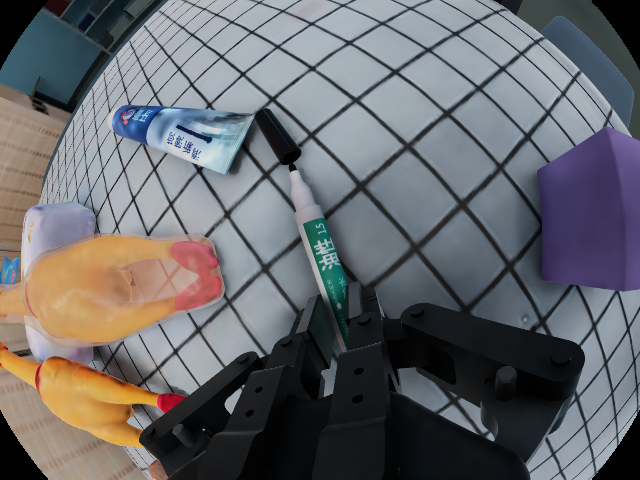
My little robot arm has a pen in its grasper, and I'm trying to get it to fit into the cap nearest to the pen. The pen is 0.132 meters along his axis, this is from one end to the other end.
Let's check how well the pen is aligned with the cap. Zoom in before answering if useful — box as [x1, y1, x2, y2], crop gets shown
[250, 120, 350, 220]
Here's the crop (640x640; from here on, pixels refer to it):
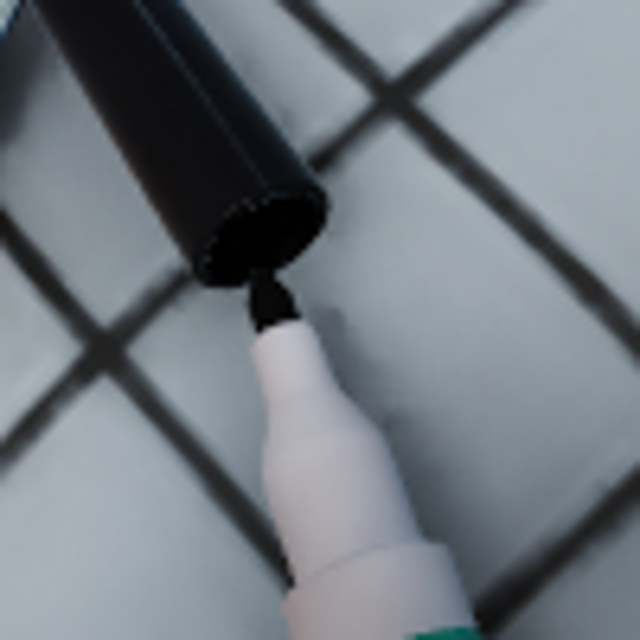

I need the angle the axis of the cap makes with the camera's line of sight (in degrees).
60.2°

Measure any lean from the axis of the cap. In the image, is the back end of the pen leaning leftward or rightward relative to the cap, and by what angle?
Leftward, 12.3°

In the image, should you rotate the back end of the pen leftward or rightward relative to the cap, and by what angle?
Rightward, 12.3°

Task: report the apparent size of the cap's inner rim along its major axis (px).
125 px

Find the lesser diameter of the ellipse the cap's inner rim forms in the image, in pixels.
61 px

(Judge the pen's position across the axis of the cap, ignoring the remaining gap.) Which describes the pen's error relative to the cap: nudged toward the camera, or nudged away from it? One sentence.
It's nudged toward the camera.

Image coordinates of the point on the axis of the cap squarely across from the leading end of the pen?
[283, 270]

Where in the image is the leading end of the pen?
[259, 272]

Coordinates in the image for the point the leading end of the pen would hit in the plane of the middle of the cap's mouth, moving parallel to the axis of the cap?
[239, 241]

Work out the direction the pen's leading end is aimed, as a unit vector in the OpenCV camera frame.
[-0.33, -0.93, 0.16]

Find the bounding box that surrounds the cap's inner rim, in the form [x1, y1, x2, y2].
[207, 196, 318, 282]

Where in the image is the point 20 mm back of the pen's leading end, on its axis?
[325, 461]

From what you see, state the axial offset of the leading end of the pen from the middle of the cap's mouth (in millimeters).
4.0 mm

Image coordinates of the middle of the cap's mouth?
[263, 239]
